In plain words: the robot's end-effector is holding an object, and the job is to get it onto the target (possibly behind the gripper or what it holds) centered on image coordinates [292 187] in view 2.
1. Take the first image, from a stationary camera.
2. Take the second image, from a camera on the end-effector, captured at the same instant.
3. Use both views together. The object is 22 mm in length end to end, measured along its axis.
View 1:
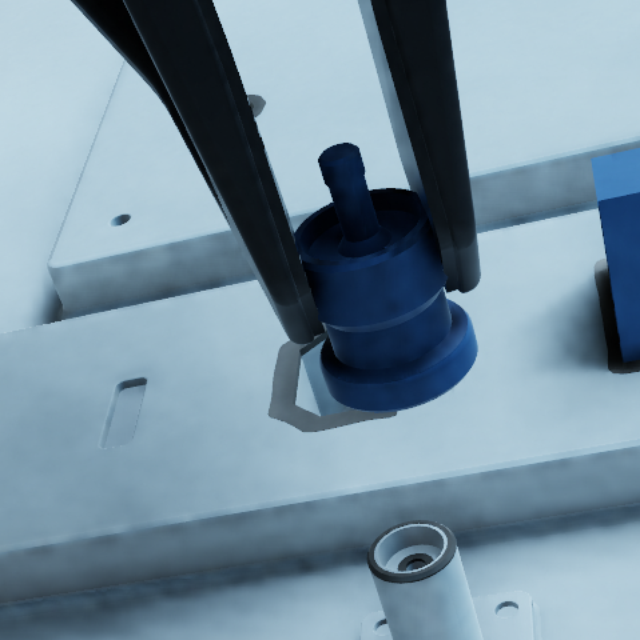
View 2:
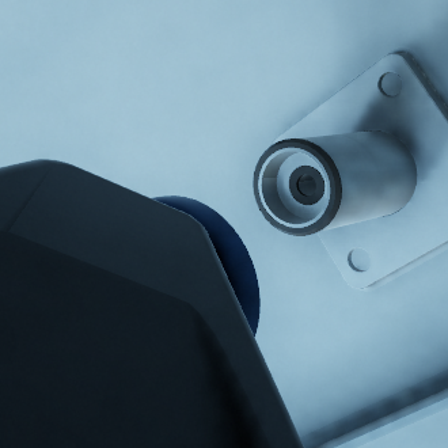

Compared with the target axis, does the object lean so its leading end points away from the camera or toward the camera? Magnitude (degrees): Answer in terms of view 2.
Away, 1°
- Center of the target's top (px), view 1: [410, 547]
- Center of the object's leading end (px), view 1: [402, 367]
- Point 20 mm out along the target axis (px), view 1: [357, 373]
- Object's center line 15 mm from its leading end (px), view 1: [358, 222]
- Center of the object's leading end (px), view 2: [182, 288]
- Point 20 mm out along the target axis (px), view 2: [144, 213]
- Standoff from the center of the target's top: 16 mm
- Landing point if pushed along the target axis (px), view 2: [298, 256]
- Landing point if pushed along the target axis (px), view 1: [441, 507]
